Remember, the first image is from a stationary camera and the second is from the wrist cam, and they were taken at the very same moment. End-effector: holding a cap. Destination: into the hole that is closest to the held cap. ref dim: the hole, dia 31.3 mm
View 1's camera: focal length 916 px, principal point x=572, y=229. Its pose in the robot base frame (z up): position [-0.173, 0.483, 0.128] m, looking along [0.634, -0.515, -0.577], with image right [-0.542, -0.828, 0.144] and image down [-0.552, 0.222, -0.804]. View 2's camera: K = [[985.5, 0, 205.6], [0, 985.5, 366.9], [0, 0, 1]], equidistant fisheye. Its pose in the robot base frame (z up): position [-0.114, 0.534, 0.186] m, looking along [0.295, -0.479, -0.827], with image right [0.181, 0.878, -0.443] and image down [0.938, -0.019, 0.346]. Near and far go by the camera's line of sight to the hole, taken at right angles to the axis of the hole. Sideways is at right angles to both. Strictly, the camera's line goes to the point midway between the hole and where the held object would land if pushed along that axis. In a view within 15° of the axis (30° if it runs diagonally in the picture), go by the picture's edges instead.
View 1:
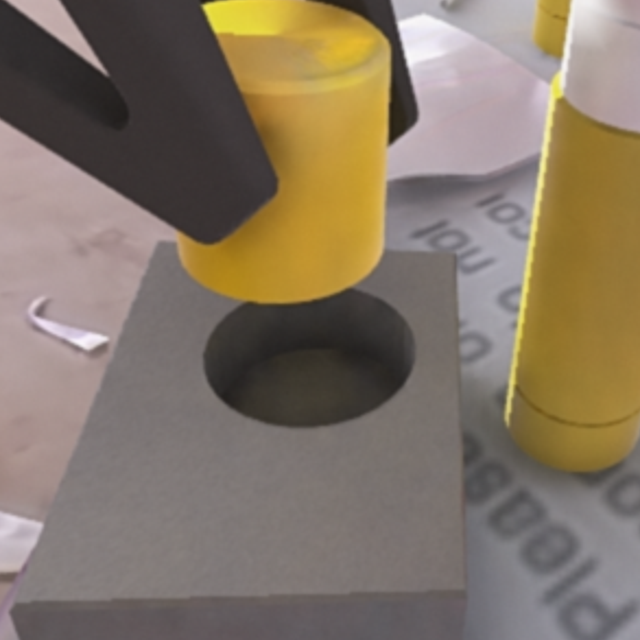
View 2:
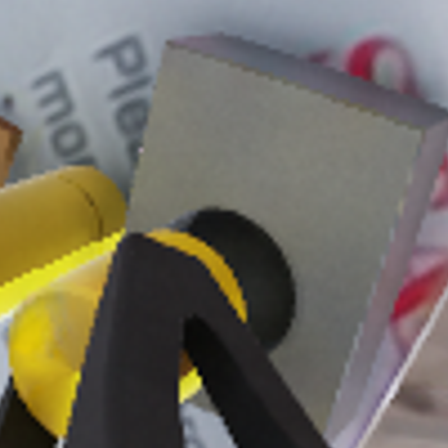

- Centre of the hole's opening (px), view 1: x=312, y=349
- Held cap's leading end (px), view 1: x=284, y=241
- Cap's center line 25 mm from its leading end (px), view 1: x=278, y=67
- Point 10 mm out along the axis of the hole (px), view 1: x=311, y=300
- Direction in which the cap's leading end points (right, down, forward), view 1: [-0.15, 0.82, 0.55]
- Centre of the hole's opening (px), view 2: x=218, y=289
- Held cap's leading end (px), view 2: x=173, y=306
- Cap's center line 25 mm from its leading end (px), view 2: x=90, y=361
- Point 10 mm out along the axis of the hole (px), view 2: x=194, y=304
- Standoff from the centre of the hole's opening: 25.1 mm
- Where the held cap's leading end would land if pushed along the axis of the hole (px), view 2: x=237, y=266
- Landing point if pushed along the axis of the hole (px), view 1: x=290, y=376

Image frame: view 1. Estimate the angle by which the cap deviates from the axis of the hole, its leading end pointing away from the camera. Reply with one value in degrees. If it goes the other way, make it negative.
-1.6

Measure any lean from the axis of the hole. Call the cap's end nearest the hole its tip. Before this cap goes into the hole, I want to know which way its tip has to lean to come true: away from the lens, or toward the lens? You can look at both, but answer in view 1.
Away from the lens

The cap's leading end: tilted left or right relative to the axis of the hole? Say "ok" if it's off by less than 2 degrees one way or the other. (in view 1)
ok

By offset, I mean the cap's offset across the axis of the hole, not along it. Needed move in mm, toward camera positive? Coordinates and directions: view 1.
-5.4 mm

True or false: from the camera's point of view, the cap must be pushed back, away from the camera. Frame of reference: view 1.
True

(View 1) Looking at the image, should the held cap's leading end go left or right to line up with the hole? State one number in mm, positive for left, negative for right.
-3.3

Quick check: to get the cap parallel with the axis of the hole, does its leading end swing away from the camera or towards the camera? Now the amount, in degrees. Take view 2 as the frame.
Away, 1.5 degrees
